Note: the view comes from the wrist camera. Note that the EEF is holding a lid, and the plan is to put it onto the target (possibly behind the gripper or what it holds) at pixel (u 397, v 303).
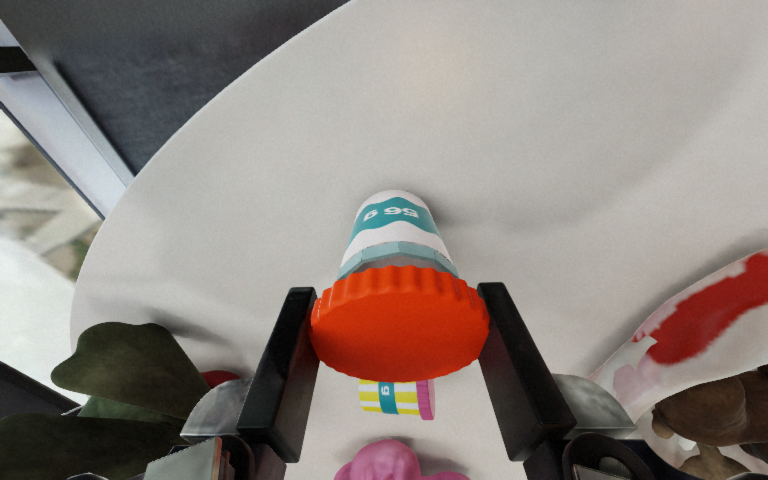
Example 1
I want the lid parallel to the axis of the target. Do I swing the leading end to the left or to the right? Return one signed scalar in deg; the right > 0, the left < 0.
0
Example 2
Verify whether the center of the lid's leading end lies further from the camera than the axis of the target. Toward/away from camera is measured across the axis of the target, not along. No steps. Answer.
No
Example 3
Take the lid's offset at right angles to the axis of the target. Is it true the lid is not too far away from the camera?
Yes
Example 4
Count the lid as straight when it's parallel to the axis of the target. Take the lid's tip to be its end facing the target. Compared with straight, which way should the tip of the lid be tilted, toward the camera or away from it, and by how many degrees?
Away from the camera, 5°
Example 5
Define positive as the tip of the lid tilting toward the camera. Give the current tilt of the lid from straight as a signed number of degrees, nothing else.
5
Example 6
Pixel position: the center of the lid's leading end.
[397, 322]
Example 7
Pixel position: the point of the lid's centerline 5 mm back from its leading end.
[398, 337]
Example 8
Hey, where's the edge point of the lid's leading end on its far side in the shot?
[400, 361]
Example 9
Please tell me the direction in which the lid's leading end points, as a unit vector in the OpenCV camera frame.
[0.00, -0.66, 0.76]
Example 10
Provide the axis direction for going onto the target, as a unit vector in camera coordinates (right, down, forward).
[0.00, -0.59, 0.81]
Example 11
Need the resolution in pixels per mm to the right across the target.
2.8
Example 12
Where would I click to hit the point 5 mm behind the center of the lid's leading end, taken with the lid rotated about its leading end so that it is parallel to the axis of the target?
[398, 337]
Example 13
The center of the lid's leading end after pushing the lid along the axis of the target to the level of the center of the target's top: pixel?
[396, 292]
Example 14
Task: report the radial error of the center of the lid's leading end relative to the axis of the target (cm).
0.53 cm
